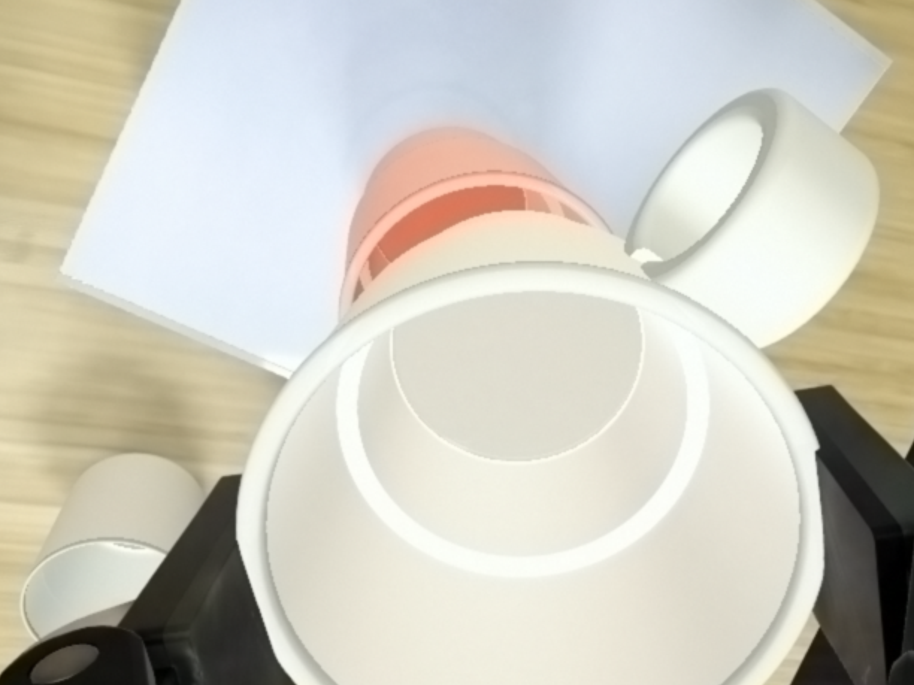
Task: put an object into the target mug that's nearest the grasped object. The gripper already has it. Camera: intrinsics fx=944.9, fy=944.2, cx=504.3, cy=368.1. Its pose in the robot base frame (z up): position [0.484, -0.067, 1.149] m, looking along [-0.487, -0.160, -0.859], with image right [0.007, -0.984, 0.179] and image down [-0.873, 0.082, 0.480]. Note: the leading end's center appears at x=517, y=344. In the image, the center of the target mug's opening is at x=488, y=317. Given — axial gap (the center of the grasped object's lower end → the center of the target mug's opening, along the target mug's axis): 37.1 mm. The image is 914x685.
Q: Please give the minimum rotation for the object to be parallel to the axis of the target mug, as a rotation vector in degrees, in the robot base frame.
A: [9, -8, 0]
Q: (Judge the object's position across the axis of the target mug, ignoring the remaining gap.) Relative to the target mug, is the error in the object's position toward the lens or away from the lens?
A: Toward the lens
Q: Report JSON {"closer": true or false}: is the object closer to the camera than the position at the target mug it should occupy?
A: {"closer": true}
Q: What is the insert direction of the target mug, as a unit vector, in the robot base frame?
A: [0.00, 0.00, -1.00]
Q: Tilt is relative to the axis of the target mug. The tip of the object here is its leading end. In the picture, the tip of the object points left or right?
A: right
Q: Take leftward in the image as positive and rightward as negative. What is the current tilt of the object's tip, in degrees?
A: -6.0°
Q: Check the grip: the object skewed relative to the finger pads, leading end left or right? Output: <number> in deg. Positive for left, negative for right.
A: 1.1
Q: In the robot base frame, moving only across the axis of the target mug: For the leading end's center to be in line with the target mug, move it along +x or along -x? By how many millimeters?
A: -x, 12.7 mm
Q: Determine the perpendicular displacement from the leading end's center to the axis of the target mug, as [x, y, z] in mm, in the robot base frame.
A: [-12.7, -1.3, 0.0]
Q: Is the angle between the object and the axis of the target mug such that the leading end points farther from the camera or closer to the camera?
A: farther
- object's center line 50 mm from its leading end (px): x=528, y=482
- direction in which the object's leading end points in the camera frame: [-0.02, -0.36, 0.93]
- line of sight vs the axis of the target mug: 27.6°
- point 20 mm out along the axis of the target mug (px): x=506, y=362
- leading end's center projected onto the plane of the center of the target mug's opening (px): x=482, y=261
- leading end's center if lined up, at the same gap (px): x=523, y=408
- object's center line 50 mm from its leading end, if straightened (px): x=593, y=528
